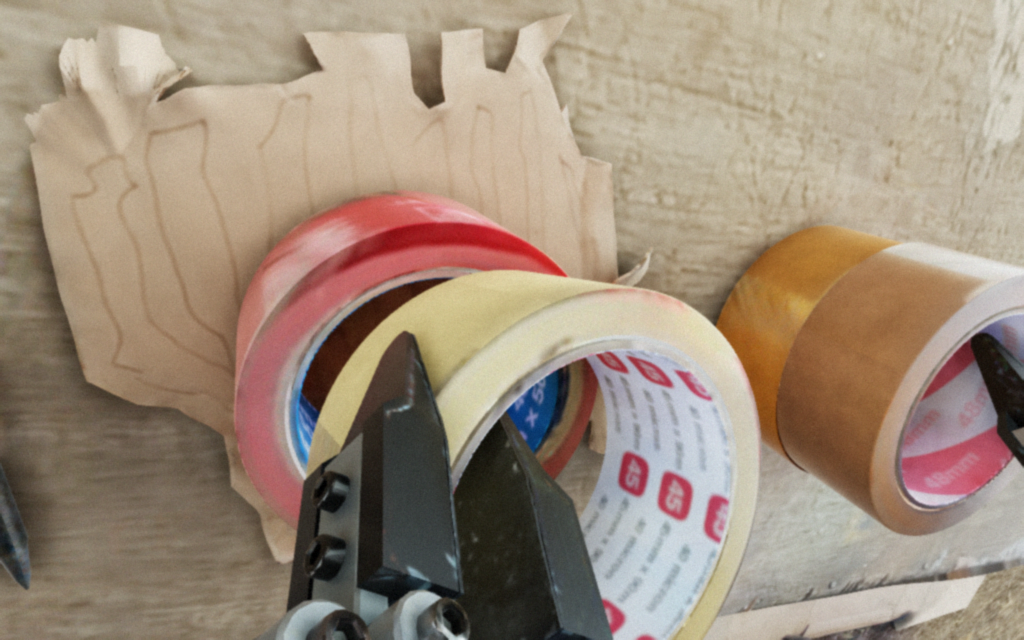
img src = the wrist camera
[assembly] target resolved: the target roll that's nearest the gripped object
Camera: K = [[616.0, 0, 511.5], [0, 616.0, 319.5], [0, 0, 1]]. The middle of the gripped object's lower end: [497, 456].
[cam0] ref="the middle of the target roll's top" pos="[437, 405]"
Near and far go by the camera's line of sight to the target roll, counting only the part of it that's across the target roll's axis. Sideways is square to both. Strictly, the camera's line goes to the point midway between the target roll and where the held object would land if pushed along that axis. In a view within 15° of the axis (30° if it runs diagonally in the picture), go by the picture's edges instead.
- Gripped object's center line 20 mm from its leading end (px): [537, 483]
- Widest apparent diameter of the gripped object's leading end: 386 px
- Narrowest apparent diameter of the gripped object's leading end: 309 px
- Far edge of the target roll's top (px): [511, 521]
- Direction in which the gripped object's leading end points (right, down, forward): [-0.51, -0.14, 0.85]
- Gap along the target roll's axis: 13 mm
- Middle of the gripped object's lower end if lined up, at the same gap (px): [451, 429]
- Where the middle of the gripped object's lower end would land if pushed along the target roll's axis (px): [480, 431]
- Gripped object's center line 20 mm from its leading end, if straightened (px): [526, 500]
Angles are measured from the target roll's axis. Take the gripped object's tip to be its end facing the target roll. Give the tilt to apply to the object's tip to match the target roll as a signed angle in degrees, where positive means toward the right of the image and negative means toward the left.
+13°
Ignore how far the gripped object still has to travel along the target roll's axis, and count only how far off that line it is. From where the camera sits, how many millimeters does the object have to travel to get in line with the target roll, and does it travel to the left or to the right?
6 mm, to the left
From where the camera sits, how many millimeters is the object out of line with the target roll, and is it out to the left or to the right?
6 mm, to the right
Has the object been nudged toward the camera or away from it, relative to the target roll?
Away from it
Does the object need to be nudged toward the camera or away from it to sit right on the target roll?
Toward it
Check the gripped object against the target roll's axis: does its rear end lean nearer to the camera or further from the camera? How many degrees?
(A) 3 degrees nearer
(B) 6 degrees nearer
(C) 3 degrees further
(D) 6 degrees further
B
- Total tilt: 14 degrees
